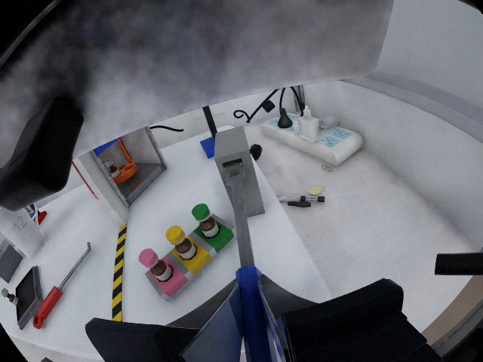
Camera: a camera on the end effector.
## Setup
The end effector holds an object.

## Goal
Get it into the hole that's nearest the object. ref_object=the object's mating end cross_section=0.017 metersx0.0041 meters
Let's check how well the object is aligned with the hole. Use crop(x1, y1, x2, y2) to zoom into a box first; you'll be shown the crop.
crop(190, 120, 290, 220)
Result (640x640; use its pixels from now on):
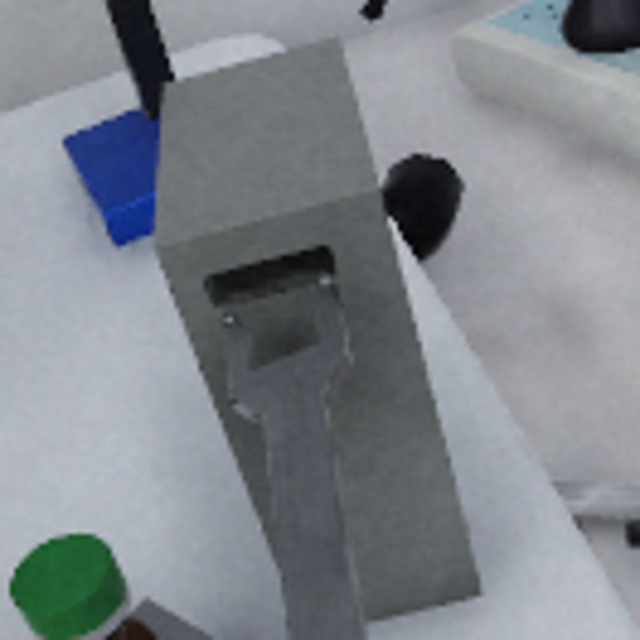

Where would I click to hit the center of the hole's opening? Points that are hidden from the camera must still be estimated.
(270, 277)

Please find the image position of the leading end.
(278, 297)

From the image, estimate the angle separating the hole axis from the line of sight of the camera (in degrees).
31 degrees

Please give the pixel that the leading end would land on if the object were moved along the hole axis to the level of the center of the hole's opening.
(277, 290)

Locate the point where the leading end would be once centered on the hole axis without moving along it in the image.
(271, 285)

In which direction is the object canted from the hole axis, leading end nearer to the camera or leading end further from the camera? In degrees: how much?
nearer, 5 degrees

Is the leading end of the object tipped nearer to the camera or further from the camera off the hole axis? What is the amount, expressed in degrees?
nearer, 5 degrees

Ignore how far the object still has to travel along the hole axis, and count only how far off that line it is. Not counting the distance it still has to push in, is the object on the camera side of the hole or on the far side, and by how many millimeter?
On the far side, 2.2 mm.

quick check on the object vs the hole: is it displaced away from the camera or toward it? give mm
away from the camera, 2.2 mm

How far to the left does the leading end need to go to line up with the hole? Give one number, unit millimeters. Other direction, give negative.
0.7

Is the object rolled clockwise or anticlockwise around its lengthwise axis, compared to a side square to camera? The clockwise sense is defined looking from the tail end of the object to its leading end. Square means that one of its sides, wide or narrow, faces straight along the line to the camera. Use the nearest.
anticlockwise

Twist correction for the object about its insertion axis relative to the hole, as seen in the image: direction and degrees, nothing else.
clockwise 9°

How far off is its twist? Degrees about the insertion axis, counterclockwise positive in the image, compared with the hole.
+9
